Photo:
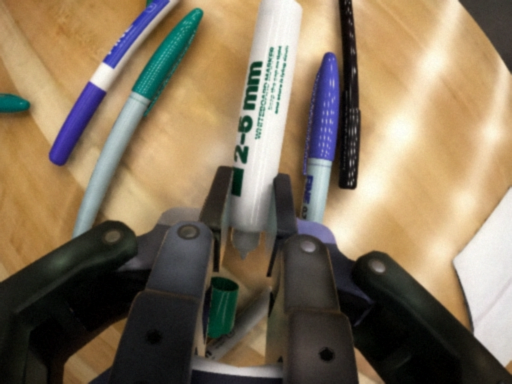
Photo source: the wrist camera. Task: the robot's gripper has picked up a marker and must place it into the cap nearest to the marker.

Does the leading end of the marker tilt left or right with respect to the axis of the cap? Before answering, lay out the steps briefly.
Leading end at [242, 259]
50 mm back along its center line: [261, 139]
If it were straight, that would be at [272, 142]
The difference has a component of 11.8 px left
At about 2.55 px/mm, that's 11.8 / 2.55 = 4.6 mm
Its tail end leans asin(4.6 / 50) = 5° that way, so its leading end points right
Final answer: right
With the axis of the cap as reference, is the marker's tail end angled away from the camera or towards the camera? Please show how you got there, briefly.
If it were straight, the marker would be seen about 71° from end-on
It's seen about 64° from end-on
Its tail end leans 71 - 64 = 7° towards the camera, so its leading end points away from the camera
Final answer: towards
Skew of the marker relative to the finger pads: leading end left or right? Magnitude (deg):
1° left
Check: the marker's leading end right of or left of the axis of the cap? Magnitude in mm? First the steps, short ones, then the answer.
Leading end at [242, 259], cap at [222, 284]
Gap along the axis ≈ 14.9 mm
Pushed straight in, it lands at [235, 290]
Its miss has a component of 13.4 px right
Scale that way ≈ 2.26 px/mm
Offset = 13.4 / 2.26 = 5.9 mm
Final answer: 5.9 mm right
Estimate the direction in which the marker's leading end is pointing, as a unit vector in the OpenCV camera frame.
[-0.15, 0.97, 0.19]
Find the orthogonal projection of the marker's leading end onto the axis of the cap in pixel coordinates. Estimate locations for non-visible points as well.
[229, 253]
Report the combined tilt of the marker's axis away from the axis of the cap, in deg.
9
